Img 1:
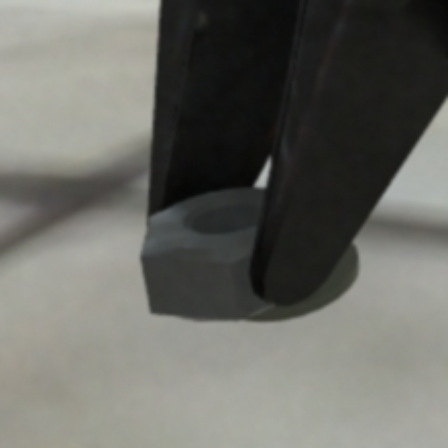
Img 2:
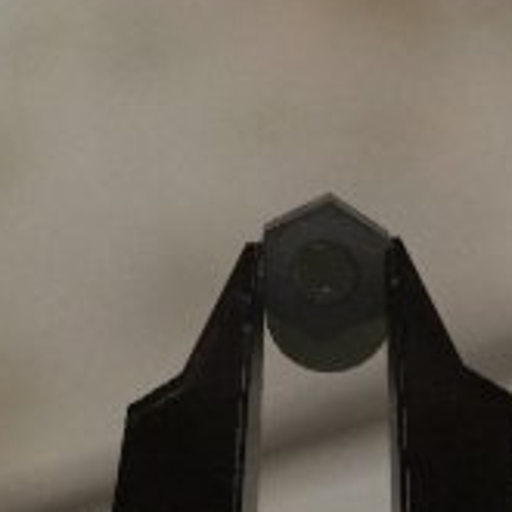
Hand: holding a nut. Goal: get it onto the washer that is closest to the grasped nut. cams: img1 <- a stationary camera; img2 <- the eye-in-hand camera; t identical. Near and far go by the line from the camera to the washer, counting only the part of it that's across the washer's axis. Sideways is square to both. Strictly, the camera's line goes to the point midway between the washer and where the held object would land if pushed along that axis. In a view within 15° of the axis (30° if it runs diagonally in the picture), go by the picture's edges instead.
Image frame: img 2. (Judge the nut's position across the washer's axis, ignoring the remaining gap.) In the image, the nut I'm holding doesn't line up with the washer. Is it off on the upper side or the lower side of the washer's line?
upper

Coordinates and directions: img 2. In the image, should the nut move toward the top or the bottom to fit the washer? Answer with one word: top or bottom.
bottom

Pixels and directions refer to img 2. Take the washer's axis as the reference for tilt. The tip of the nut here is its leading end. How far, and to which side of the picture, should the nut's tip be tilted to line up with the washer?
1.6° to the right

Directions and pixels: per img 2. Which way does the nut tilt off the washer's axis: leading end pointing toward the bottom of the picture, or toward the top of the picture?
Up

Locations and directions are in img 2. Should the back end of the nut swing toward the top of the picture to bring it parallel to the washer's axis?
Yes

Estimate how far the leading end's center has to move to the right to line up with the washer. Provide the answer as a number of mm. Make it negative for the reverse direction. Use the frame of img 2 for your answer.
0.6
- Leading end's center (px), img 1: (238, 282)
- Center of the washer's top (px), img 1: (286, 262)
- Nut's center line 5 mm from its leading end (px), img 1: (232, 240)
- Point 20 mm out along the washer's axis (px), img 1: (260, 100)
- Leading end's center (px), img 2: (324, 261)
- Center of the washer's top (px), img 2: (329, 310)
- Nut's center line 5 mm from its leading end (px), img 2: (324, 269)
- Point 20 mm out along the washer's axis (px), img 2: (323, 341)
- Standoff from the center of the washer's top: 1.3 mm
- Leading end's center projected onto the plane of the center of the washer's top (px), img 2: (325, 259)
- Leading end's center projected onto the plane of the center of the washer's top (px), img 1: (240, 293)

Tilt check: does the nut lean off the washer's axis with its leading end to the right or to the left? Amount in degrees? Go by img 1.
Left, 2.4°

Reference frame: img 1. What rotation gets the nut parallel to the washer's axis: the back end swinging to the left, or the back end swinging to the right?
Left
